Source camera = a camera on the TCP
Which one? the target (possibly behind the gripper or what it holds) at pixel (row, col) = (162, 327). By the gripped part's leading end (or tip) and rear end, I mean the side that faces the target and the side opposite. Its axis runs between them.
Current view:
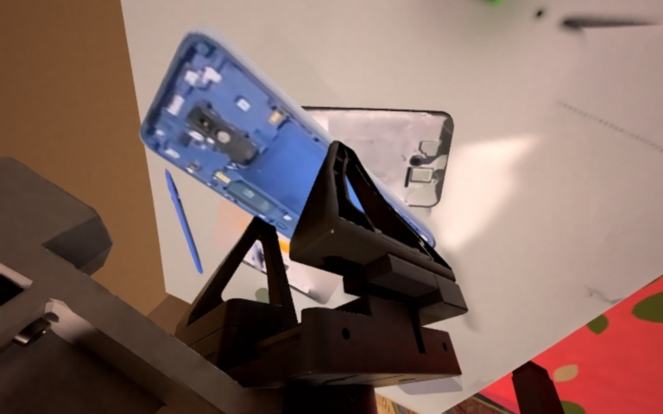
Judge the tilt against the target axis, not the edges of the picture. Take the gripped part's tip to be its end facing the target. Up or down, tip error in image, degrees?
Up 11°
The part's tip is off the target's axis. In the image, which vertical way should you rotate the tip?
Down
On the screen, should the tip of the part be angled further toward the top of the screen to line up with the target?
No
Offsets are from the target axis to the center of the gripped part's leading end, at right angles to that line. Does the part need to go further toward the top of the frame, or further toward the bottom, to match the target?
Further toward the bottom
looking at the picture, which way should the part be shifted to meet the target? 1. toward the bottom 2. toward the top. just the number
1
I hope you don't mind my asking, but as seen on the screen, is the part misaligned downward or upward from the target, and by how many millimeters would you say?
Upward, 1 mm
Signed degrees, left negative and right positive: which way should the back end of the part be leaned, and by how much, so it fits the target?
-10°
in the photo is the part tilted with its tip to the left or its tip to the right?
left
